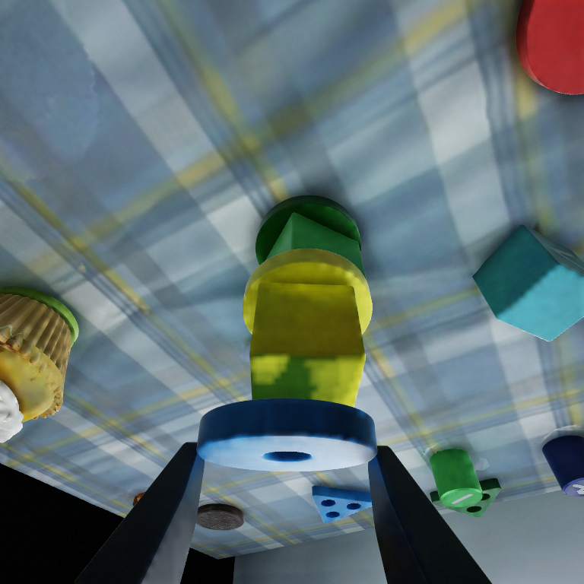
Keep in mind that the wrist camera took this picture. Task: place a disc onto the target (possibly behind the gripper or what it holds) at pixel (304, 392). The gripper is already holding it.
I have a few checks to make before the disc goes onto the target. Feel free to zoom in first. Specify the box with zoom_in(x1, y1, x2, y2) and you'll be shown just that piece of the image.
zoom_in(210, 280, 470, 540)
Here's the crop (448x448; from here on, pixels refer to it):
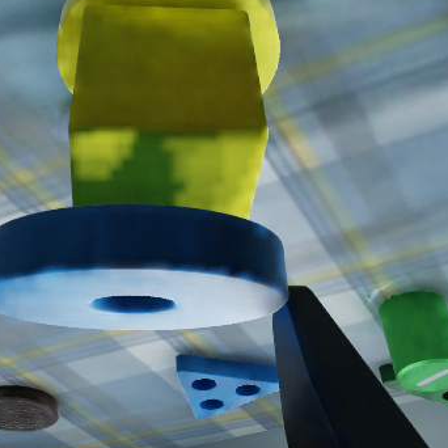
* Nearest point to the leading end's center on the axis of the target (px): (163, 250)
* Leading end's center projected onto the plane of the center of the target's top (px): (134, 193)
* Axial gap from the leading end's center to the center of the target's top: 10.2 mm
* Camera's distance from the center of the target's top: 11.0 cm
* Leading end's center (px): (133, 250)
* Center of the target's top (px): (163, 193)
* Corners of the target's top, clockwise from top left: (66, 127), (272, 135), (243, 248), (70, 242)
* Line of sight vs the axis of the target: 53.9°
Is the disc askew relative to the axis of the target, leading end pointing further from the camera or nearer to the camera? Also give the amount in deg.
Nearer, 17.1°
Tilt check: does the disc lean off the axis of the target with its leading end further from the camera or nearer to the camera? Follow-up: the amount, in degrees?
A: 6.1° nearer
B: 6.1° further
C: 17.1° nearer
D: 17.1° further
C
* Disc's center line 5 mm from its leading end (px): (133, 285)
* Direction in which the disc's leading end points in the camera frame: [0.01, -0.83, 0.55]
